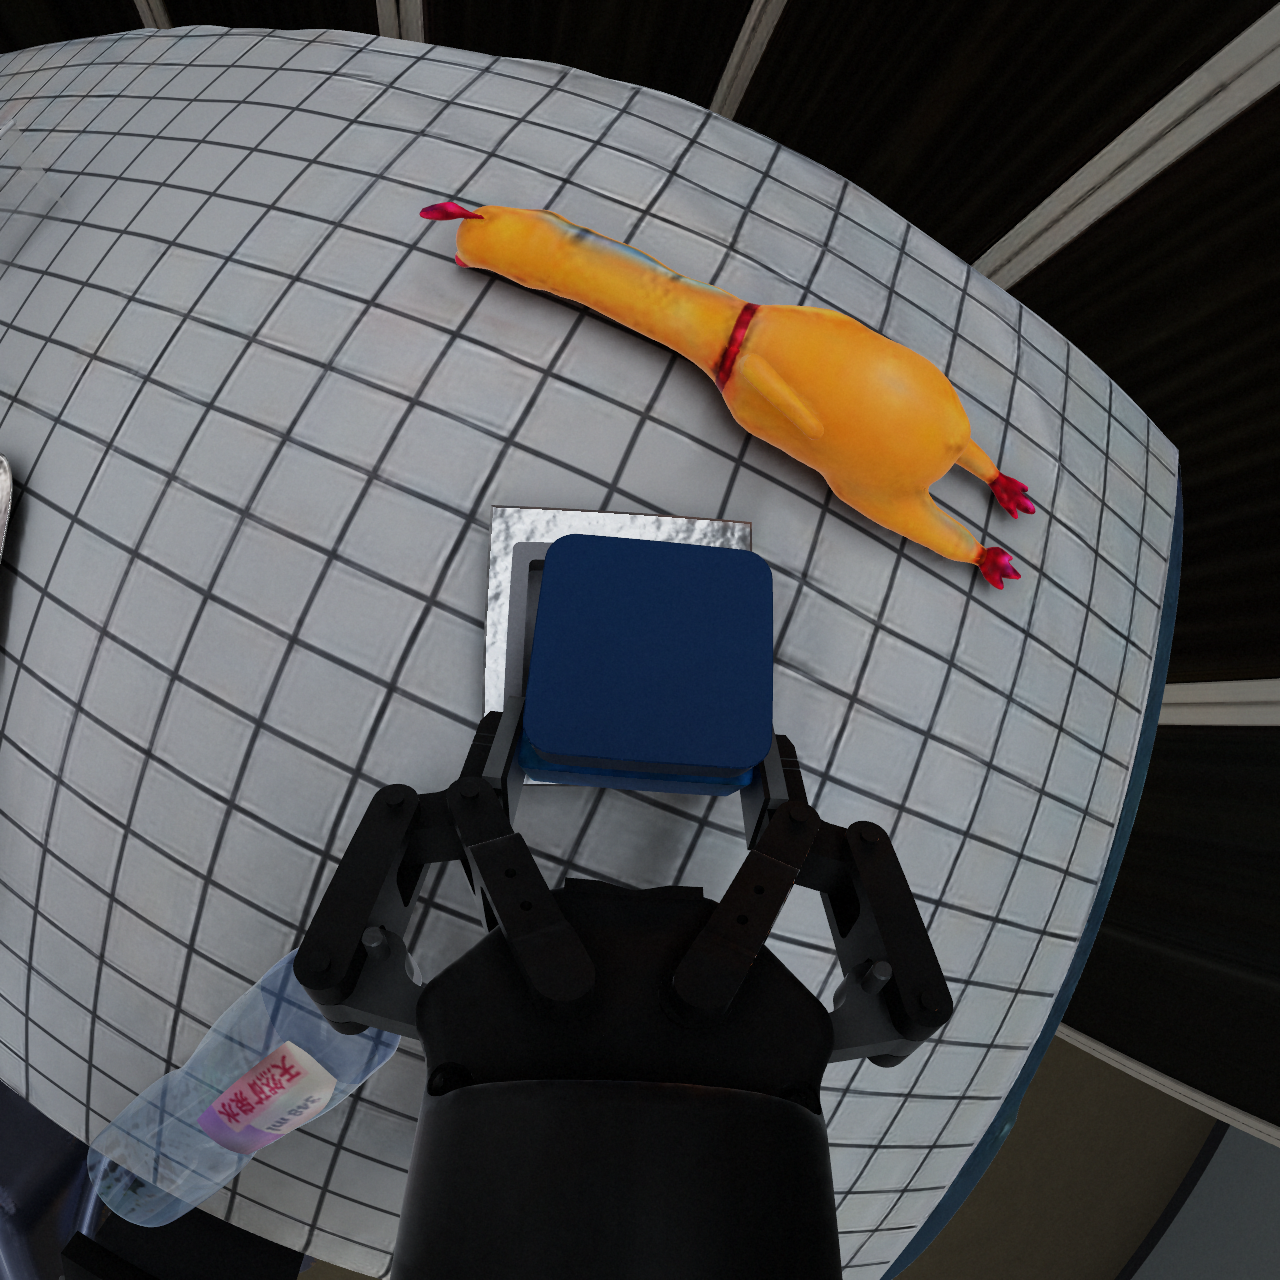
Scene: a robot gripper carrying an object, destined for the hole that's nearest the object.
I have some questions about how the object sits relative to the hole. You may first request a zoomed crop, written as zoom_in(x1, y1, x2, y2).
zoom_in(490, 550, 920, 980)
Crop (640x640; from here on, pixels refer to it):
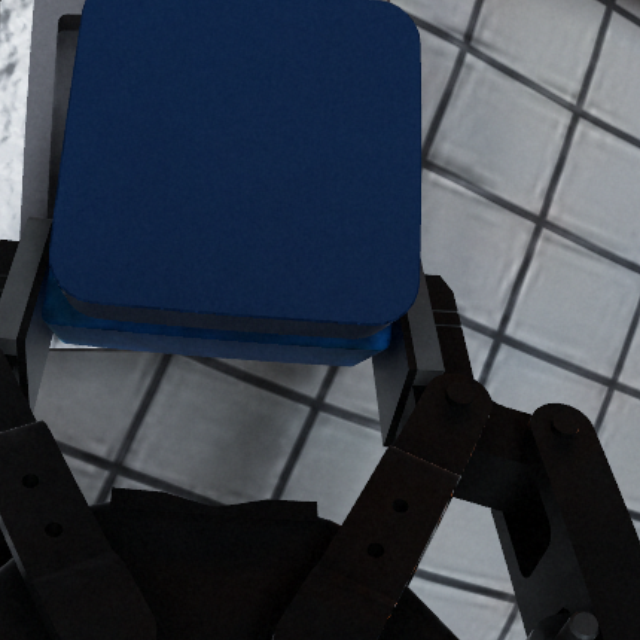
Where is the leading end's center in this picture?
(226, 215)
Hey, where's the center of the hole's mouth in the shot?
(188, 154)
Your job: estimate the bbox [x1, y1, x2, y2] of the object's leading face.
[58, 59, 379, 381]
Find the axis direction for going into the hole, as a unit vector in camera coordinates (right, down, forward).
[-0.19, 0.08, 0.98]
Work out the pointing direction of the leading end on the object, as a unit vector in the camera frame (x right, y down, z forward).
[-0.06, 0.34, 0.94]
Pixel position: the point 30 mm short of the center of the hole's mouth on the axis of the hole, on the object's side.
(210, 146)
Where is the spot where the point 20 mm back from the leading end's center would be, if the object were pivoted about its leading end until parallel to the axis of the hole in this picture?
(245, 215)
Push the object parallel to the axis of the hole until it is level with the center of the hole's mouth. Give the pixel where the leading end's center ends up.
(209, 214)
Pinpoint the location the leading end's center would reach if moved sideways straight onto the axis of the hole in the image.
(202, 149)
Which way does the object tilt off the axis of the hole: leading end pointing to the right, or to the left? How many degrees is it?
7 degrees right
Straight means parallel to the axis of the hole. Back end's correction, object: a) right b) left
a
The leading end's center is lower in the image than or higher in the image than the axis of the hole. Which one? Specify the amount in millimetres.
15 mm lower
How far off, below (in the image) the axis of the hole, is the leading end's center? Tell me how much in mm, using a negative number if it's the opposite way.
15
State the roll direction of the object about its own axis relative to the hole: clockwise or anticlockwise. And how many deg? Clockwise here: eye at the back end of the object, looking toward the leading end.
8 degrees clockwise
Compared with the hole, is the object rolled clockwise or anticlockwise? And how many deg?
8 degrees clockwise
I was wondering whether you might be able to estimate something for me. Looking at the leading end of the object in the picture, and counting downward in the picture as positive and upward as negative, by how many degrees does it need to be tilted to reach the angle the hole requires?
-15°
